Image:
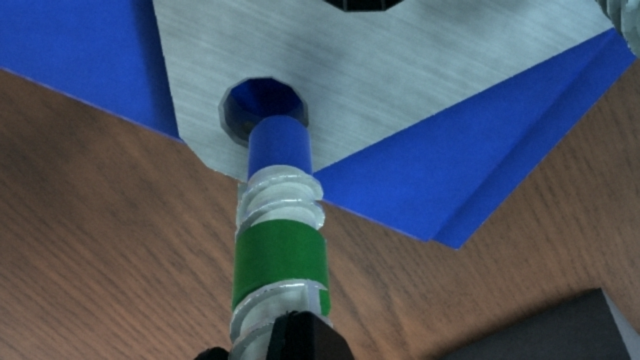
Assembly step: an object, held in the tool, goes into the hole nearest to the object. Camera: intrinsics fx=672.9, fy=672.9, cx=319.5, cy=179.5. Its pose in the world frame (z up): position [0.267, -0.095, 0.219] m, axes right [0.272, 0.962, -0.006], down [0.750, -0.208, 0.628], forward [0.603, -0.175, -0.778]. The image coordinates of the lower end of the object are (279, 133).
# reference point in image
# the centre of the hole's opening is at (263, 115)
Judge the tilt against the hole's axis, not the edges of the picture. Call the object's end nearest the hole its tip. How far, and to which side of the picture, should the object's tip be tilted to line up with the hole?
3.8° to the right
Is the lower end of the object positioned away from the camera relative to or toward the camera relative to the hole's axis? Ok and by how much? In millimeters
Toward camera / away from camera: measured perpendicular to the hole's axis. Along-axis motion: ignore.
away, 3 mm
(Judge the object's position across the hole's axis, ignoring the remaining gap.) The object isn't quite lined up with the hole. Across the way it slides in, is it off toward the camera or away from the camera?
away
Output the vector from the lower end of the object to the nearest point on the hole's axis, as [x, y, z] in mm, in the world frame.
[-4.7, -3.0, 0.0]
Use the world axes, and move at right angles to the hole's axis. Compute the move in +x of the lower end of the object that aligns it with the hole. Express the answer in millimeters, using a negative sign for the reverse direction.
-5
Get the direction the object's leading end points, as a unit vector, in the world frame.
[-0.10, -0.03, -0.99]
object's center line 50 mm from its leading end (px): (281, 290)
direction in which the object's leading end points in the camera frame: [-0.05, -0.70, 0.72]
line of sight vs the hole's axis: 33.8 degrees
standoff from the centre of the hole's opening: 3 mm
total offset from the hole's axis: 6 mm
